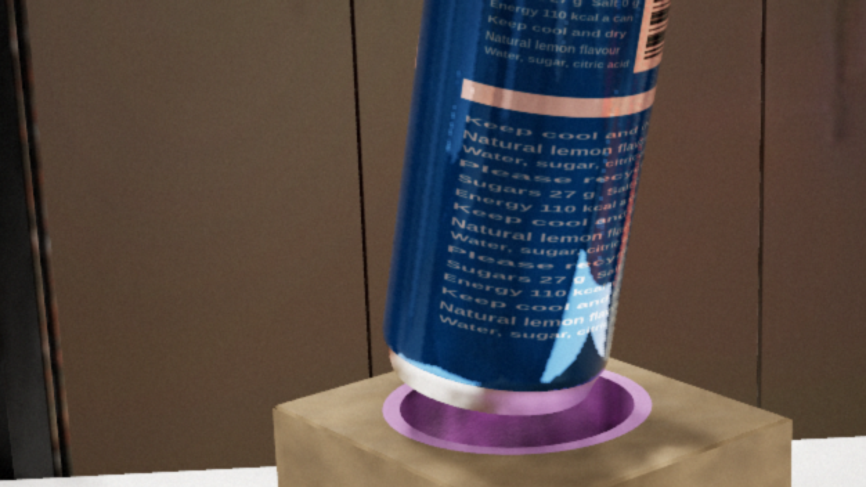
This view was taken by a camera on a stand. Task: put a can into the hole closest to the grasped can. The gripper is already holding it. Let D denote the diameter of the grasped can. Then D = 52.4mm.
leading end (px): (490, 373)
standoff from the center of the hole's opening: 8.9 mm
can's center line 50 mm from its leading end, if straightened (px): (483, 162)
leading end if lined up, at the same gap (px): (515, 368)
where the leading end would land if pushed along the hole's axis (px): (491, 410)

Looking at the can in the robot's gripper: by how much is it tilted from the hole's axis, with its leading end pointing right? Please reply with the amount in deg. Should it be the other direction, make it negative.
-9

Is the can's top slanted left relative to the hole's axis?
no

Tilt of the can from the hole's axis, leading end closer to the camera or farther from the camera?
farther

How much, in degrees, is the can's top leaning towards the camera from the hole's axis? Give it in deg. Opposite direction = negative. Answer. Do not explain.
+4

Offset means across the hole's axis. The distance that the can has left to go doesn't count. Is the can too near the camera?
Yes

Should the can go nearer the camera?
No
